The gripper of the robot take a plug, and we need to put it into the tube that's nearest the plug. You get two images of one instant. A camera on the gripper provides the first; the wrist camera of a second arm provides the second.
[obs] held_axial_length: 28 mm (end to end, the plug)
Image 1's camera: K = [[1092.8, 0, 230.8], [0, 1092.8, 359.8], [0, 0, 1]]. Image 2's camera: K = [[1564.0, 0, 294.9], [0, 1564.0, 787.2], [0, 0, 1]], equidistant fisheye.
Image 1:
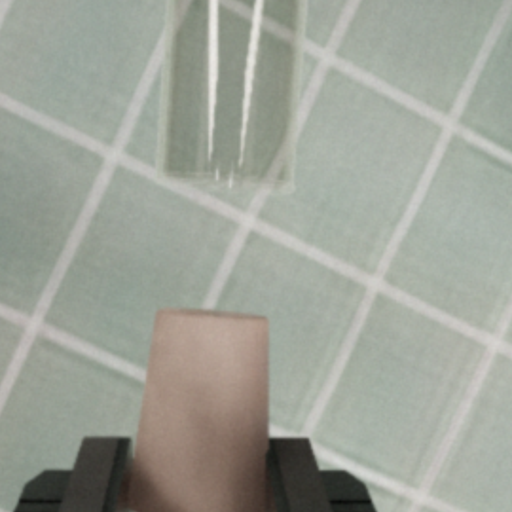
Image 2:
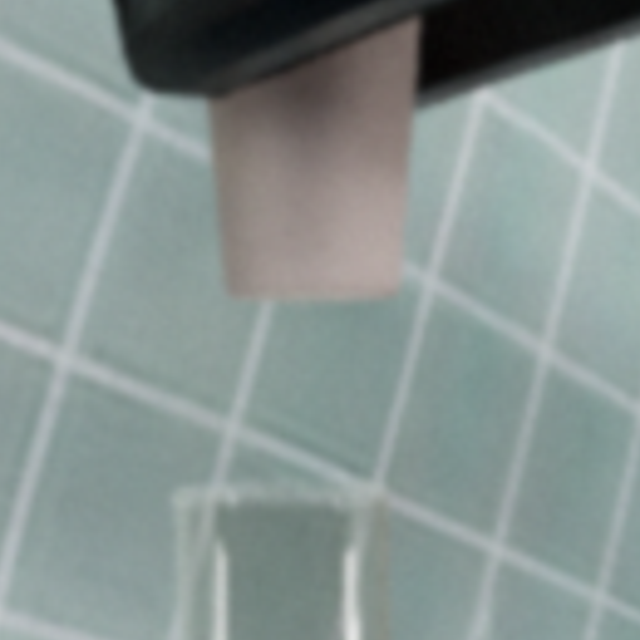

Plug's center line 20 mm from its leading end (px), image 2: (310, 76)
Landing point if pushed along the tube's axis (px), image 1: (221, 186)
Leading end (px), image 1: (212, 312)
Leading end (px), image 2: (312, 297)
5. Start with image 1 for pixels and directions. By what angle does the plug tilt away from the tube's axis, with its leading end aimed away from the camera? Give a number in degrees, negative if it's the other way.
1
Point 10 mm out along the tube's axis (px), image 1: (218, 260)
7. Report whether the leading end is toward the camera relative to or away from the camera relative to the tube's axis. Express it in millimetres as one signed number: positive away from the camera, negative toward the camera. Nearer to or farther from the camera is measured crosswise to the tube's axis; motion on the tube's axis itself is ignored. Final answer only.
-3.8
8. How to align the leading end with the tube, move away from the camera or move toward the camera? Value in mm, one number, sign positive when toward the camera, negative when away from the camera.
-3.8
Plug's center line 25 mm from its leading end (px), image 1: (199, 492)
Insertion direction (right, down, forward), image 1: [0.07, -0.99, -0.10]
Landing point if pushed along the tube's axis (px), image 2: (316, 488)
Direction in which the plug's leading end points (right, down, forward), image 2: [0.01, 0.97, 0.24]
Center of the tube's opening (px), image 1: (223, 188)
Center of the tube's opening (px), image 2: (280, 487)
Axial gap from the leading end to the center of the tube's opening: 17.0 mm
